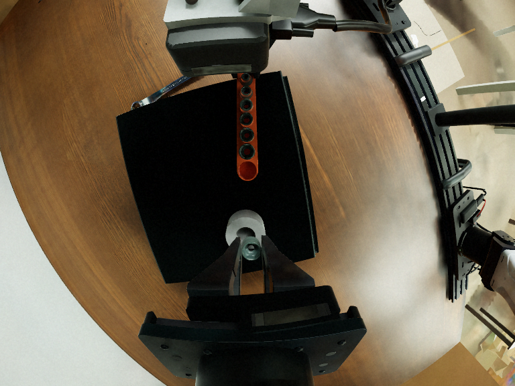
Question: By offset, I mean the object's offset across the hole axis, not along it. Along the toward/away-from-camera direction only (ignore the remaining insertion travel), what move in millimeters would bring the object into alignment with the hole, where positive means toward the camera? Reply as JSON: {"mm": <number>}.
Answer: {"mm": 2}
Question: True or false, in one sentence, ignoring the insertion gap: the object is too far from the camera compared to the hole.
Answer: True, it is too far from the camera.
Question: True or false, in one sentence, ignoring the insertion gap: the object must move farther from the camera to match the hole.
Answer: False, it must not move farther from the camera.
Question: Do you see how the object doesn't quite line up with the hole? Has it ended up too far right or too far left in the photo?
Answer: It's ended up too far right.
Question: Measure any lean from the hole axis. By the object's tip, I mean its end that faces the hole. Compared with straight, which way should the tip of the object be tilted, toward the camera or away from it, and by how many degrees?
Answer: Toward the camera, 9°
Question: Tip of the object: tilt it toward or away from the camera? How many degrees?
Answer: Toward, 9°
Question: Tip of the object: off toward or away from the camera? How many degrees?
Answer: Away, 9°
